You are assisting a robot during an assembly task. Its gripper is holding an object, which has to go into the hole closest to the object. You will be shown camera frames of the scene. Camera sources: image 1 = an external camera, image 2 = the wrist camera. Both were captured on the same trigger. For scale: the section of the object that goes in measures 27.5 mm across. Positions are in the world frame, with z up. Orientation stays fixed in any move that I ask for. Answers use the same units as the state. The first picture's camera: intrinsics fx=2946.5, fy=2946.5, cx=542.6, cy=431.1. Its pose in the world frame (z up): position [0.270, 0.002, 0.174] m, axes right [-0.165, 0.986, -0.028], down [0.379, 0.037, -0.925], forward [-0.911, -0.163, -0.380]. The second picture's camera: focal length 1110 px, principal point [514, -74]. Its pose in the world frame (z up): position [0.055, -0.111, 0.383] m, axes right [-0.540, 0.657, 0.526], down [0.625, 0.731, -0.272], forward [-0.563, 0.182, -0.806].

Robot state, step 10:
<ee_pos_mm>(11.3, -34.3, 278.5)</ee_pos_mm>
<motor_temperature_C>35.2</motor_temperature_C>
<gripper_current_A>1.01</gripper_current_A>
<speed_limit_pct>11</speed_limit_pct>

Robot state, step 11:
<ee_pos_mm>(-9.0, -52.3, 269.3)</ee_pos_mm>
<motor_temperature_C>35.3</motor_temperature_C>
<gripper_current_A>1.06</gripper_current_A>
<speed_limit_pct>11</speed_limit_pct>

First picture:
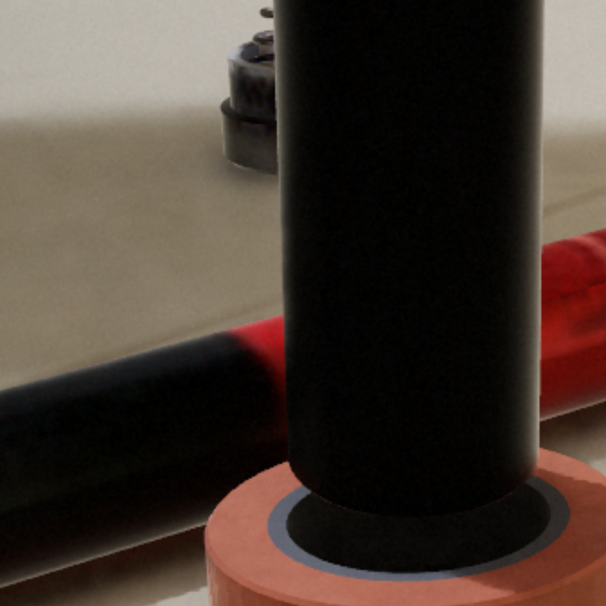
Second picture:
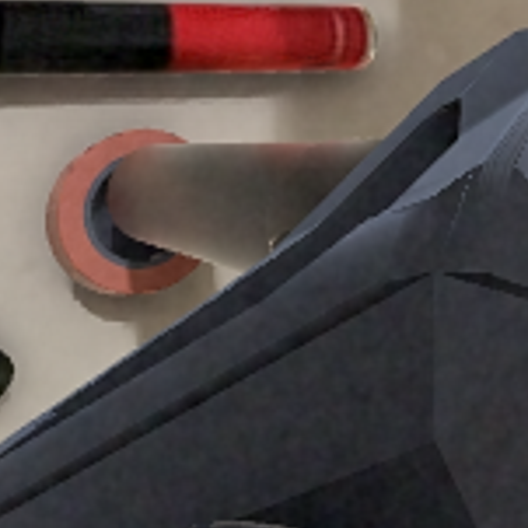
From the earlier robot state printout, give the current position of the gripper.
(-9.0, -52.3, 269.3)
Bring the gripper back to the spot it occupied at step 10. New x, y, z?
(11.3, -34.3, 278.5)
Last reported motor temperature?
35.3 C
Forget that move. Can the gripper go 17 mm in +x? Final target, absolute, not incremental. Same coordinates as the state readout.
(8.0, -52.3, 269.3)
